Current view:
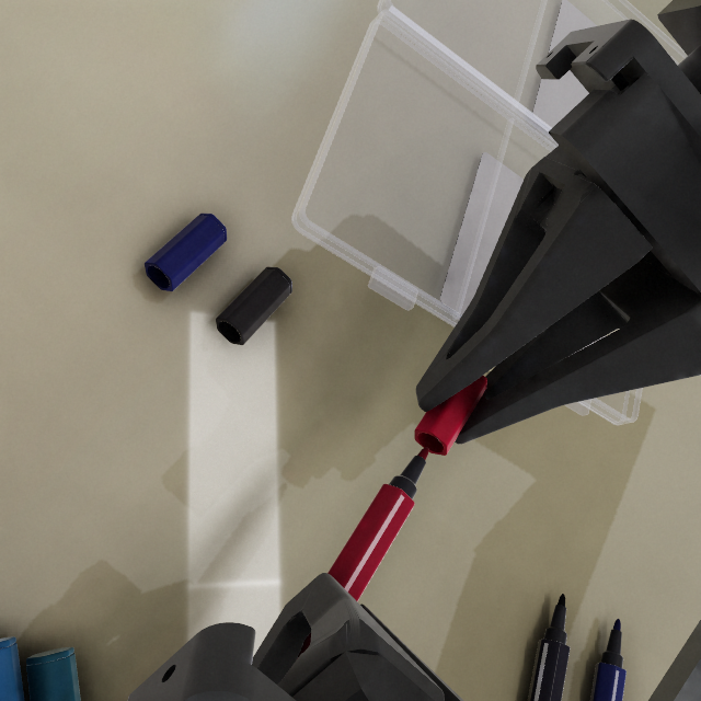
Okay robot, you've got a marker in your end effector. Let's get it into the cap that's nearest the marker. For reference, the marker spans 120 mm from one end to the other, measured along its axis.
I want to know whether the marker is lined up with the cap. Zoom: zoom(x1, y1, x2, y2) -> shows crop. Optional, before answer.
zoom(340, 380, 500, 540)
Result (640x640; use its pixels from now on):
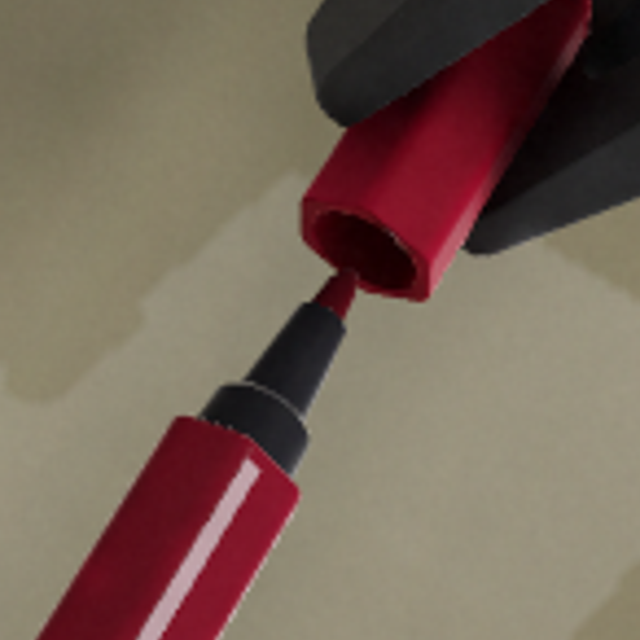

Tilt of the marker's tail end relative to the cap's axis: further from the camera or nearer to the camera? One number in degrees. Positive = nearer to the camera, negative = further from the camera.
1.2

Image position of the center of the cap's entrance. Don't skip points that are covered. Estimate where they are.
(363, 251)

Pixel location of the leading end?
(353, 268)

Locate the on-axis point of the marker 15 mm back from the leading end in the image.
(251, 436)

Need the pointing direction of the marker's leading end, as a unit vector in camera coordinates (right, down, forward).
[0.51, -0.69, 0.51]

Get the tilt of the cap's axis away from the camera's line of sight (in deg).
62.5

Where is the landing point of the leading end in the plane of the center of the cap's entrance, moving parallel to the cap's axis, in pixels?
(369, 242)

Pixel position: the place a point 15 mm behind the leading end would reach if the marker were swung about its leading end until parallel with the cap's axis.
(247, 435)

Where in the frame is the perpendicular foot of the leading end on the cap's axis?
(347, 277)
